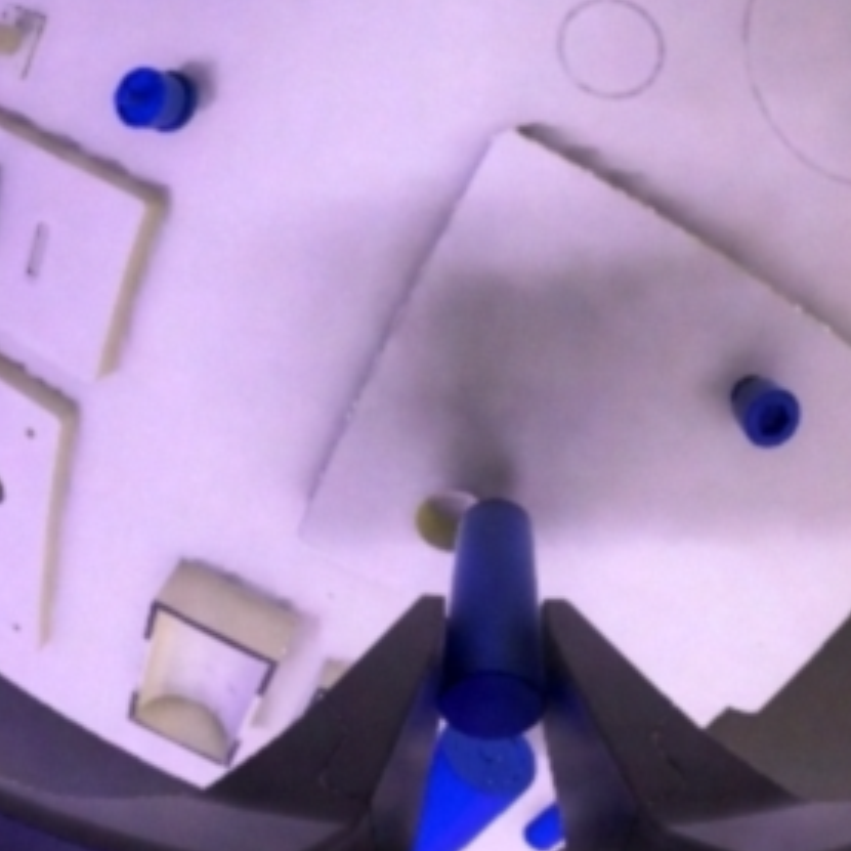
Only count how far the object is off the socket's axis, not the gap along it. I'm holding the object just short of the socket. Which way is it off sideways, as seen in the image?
Right.
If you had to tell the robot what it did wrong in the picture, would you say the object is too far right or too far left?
I'd say it's too far right.
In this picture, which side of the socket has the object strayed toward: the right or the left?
It has strayed toward the right.
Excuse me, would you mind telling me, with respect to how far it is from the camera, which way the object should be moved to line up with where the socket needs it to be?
Farther from the camera
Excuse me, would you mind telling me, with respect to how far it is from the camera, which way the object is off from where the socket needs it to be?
Too near the camera
